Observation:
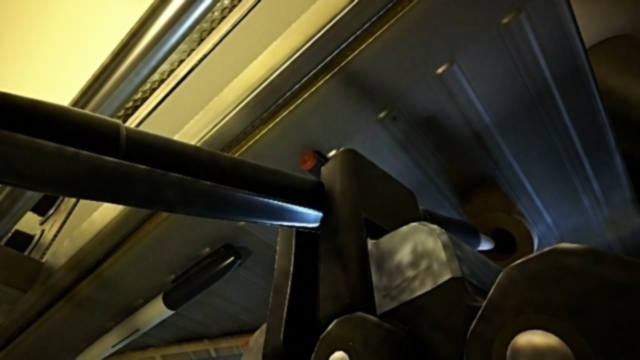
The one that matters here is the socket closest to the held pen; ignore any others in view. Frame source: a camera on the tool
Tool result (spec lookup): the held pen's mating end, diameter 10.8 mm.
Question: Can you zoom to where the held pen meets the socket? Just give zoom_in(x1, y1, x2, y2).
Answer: zoom_in(440, 170, 550, 280)
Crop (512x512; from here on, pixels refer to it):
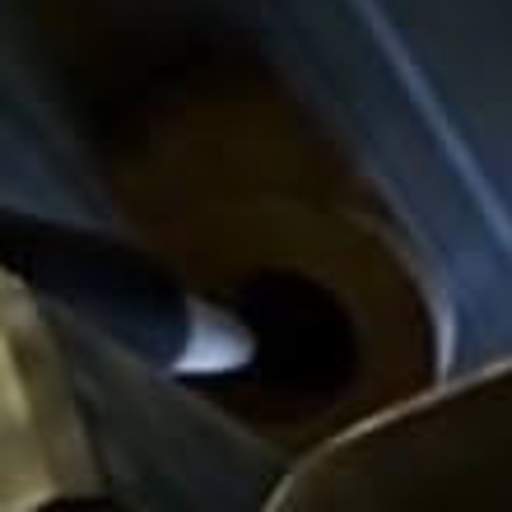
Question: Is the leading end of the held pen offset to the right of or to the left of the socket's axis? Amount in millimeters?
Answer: left, 2 mm
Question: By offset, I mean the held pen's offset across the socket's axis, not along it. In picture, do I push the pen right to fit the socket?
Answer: Yes
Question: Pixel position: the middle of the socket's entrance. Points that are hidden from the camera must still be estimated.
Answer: (269,345)
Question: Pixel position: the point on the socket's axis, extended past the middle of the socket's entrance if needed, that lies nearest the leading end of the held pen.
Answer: (261,348)
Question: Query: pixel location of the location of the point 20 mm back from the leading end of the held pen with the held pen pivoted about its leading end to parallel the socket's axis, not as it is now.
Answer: (194,363)
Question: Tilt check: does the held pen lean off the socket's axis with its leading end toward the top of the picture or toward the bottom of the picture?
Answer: down
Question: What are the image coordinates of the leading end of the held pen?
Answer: (235,345)
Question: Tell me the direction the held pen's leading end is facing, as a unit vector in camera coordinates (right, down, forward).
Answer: [0.71, 0.20, 0.67]
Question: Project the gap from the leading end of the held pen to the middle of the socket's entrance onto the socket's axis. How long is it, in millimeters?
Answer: Unclear when looking along the axis: roughly 0 to 9 mm. A look from the side would settle it.
